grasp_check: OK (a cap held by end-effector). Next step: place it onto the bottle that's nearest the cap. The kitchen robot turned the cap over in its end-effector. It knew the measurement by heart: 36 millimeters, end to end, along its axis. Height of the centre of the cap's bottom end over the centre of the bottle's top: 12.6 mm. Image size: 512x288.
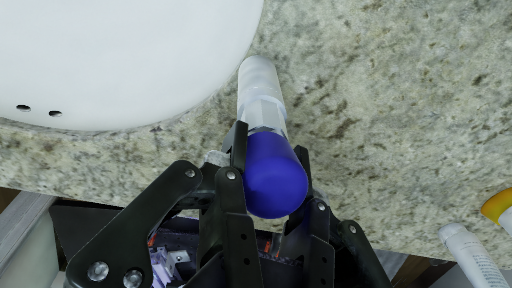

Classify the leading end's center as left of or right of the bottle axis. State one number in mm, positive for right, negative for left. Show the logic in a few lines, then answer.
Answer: Leading end at (263, 159), bottle at (264, 144)
Gap along the axis ≈ 12.6 mm
Pushed straight on, it lands at (262, 147)
Its miss has a component of 2.7 px left
Scale that way ≈ 1.62 px/mm
Offset = 2.7 / 1.62 = 1.7 mm
=> -1.7
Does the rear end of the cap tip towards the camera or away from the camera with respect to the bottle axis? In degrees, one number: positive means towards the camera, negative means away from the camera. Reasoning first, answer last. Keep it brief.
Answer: If it were straight, the cap would be seen about 39° from end-on
It's seen about 30° from end-on
Its rear end leans 39 - 30 = 9° towards the camera, so its leading end points away from the camera
=> 9
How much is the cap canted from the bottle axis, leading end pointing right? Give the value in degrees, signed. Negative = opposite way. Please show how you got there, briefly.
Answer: Leading end at (263, 159)
30 mm back along its center line: (273, 188)
If it were straight, that would be at (266, 197)
The difference has a component of 8.1 px right
At about 2.01 px/mm, that's 8.1 / 2.01 = 4.0 mm
Its rear end leans asin(4.0 / 30) = 8° that way, so its leading end points left
=> -8
